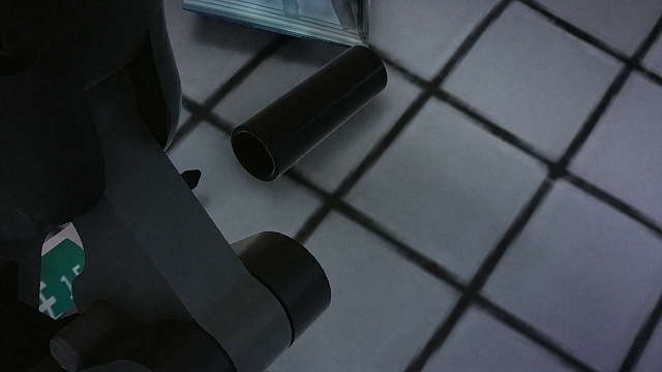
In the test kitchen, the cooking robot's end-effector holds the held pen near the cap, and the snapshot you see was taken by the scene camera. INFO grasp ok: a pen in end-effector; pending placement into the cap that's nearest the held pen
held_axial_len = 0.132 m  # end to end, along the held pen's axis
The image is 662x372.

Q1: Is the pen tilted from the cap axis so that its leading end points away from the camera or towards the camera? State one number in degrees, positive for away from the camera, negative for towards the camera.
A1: 8.2
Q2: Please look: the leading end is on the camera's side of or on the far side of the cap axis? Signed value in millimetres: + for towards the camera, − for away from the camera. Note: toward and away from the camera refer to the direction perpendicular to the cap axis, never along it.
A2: -1.7
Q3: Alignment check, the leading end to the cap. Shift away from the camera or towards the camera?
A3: towards
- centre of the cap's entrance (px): (253, 155)
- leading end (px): (198, 172)
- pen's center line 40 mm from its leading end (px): (72, 269)
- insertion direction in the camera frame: [0.65, -0.53, 0.55]
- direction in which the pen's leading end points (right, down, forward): [0.56, -0.50, 0.66]
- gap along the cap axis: 13.1 mm
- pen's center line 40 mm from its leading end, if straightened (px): (61, 275)
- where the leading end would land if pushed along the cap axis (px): (239, 142)
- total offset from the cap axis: 4.6 mm
